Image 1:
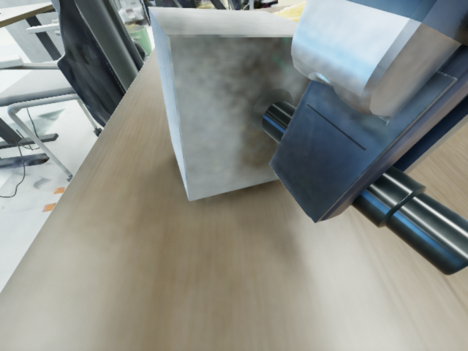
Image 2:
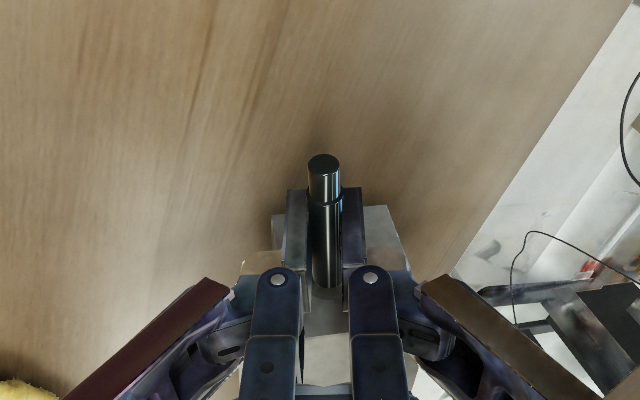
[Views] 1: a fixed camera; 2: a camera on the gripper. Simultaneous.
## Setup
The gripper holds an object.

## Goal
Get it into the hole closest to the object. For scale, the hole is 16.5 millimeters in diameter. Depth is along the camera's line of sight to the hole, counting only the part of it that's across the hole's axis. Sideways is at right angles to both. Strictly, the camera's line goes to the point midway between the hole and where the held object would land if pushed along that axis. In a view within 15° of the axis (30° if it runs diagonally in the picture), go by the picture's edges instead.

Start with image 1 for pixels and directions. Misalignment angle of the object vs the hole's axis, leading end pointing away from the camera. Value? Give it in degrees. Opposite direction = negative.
-1.7
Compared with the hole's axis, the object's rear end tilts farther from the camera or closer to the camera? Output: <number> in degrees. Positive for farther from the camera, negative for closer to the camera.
+1.7
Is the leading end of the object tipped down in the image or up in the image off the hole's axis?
Down
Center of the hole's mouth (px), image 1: [272, 111]
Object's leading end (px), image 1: [275, 117]
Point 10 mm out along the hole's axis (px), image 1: [287, 126]
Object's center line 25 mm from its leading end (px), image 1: [330, 156]
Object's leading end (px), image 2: [328, 275]
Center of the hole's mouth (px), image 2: [327, 282]
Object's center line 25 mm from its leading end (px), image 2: [326, 232]
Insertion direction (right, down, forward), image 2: [-0.04, 0.74, 0.67]
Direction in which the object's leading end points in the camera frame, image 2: [0.04, 0.68, 0.73]
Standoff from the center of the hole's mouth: 3 mm
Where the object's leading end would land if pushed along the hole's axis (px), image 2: [328, 281]
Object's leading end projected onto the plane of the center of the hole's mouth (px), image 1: [271, 113]
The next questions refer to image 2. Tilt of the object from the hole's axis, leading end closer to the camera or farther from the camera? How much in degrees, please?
4.8 degrees farther
